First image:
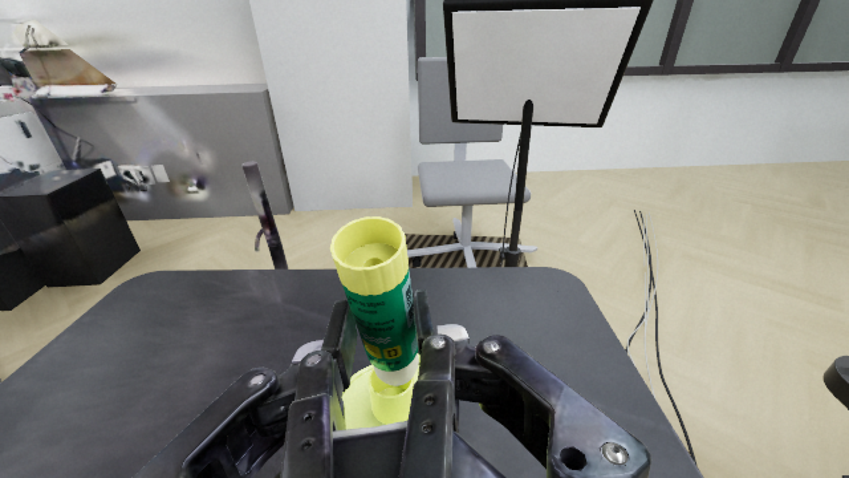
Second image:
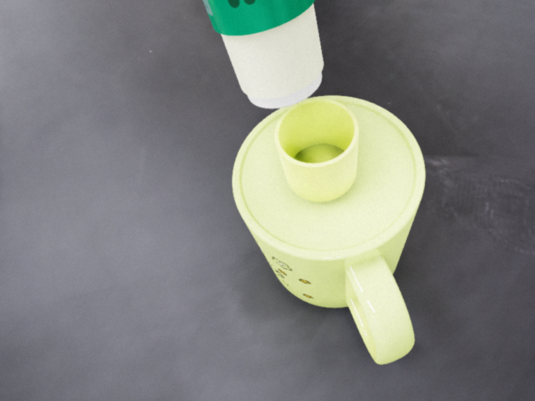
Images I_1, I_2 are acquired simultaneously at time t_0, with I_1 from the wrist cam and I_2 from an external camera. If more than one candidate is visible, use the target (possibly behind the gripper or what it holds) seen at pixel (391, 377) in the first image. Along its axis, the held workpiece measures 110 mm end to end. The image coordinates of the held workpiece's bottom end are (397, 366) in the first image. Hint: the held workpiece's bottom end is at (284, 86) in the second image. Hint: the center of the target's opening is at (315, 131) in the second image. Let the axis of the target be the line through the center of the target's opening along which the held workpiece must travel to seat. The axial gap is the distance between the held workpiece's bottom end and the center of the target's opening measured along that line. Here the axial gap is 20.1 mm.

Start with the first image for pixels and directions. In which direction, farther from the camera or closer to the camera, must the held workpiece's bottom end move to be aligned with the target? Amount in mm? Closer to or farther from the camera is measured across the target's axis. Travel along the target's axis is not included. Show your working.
The first image: bottom at (397, 366), target at (391, 377)
The second image: bottom at (284, 86), target at (315, 131)
Let g be the gap along the axis, d the offset away from the first image's camera, and s the offset to the right in the first image
s ≈ 4.2 mm
In the first image it looks 6.1 mm out along the axis: 0.63 g + 0.78 d - 0.01 s = 6.1
In the second image it looks 15.7 mm out along the axis: 0.61 g - 0.65 d - 0.45 s = 15.7
Solving: g = 20.0 mm, d = -8.3 mm
Answer: 8.3 mm farther
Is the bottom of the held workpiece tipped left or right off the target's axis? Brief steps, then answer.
Bottom at (397, 366)
50 mm back along its center line: (386, 322)
If it were straight, that would be at (392, 303)
The difference has a component of 7.2 px left
At about 1.9 px/mm, that's 7.2 / 1.9 = 3.8 mm
Its top leans asin(3.8 / 50) = 4° that way, so its bottom points right
Answer: Right
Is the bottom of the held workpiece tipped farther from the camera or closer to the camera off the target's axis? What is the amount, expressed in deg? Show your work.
If it were straight, the held workpiece would be seen about 40° from end-on
It's seen about 26° from end-on
Its top leans 40 - 26 = 14° closer to the camera, so its bottom points farther from the camera
Answer: 14° farther
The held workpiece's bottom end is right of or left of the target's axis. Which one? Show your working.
Bottom at (397, 366), target at (391, 377)
Gap along the axis ≈ 20.1 mm
Pushed straight in, it lands at (398, 387)
Its miss has a component of 6.6 px right
Scale that way ≈ 1.54 px/mm
Offset = 6.6 / 1.54 = 4.3 mm
Answer: Right
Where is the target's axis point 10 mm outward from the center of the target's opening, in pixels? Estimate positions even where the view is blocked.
(390, 367)
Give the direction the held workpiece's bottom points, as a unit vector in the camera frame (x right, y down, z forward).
[0.05, 0.71, 0.71]
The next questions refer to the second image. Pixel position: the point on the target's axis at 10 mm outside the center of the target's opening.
(313, 113)
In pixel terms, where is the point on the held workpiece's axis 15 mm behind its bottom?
(272, 42)
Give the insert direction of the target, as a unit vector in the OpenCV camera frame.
[0.19, 0.44, 0.88]
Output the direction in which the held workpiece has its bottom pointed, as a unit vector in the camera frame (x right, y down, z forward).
[0.27, 0.64, 0.72]
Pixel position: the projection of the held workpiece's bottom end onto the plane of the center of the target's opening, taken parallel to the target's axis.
(292, 124)
